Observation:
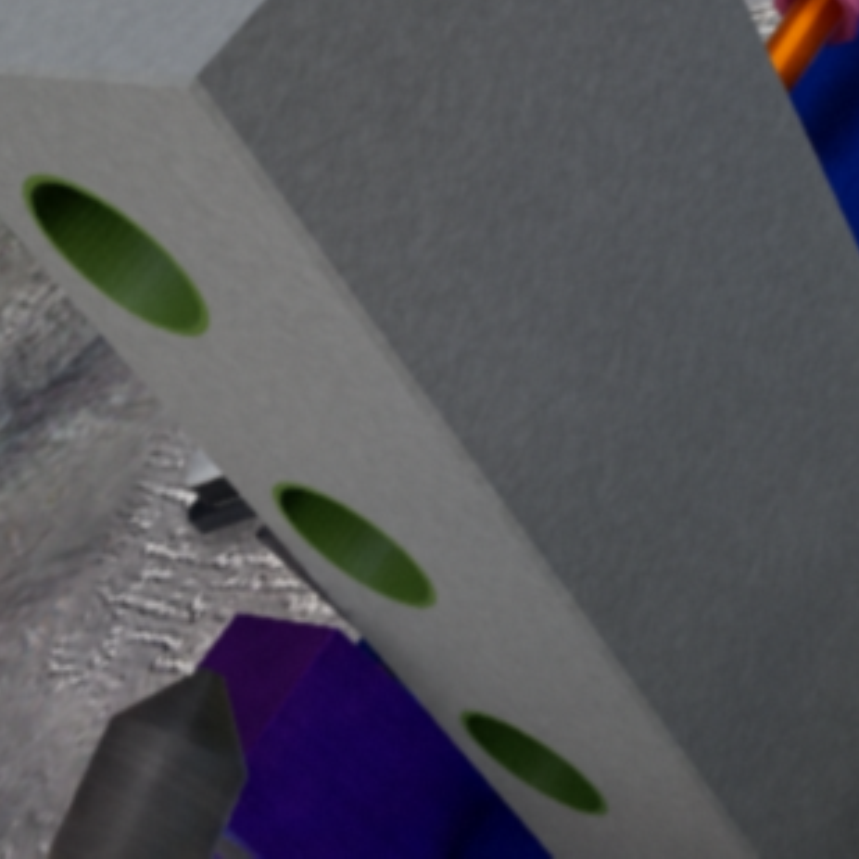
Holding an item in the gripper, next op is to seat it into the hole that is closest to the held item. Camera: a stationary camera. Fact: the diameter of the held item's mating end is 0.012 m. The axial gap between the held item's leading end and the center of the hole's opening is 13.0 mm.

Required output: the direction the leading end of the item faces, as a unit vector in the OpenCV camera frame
[0.36, -0.85, 0.39]

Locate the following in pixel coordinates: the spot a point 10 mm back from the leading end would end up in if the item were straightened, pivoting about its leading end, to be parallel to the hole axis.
(136, 775)

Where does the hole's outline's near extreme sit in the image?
(370, 525)

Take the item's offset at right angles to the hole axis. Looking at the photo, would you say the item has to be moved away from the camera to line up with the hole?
No

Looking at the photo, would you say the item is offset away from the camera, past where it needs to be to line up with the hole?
Yes

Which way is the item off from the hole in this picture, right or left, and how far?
Left, 3 mm

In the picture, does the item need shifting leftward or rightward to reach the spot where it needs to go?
It needs shifting rightward.

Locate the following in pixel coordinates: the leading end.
(212, 672)

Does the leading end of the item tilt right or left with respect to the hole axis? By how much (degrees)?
left, 13°

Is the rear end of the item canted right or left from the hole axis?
right

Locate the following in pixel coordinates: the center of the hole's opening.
(353, 546)

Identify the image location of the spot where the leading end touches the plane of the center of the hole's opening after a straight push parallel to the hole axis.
(304, 547)

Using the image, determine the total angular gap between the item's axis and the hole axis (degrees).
13°
